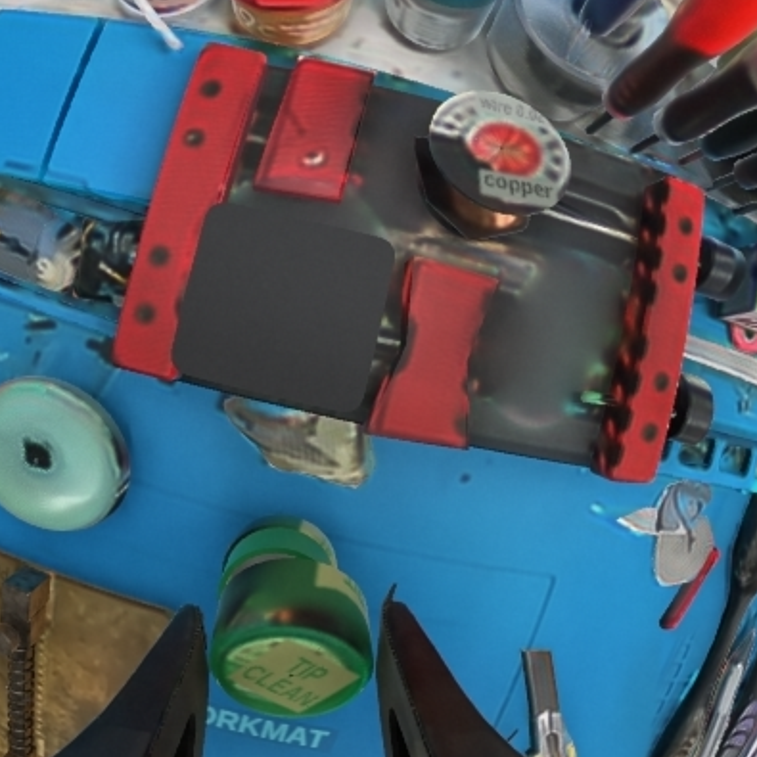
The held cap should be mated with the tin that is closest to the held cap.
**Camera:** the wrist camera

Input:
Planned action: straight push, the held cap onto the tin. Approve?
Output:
No. Tilt the held cap's rear end 16° toward the viewer, pivoting on its leading end. Shift the held cap 3.5 mm to the left and 2.3 mm away from the viewer. Then slide it straight on.
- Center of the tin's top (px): [276, 601]
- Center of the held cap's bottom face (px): [292, 614]
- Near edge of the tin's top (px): [281, 547]
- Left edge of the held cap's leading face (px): [218, 607]
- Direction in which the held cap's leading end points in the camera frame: [-0.04, -0.21, 0.98]

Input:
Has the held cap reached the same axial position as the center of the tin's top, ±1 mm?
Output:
No
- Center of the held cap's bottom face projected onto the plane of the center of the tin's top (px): [293, 594]
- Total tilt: 16°
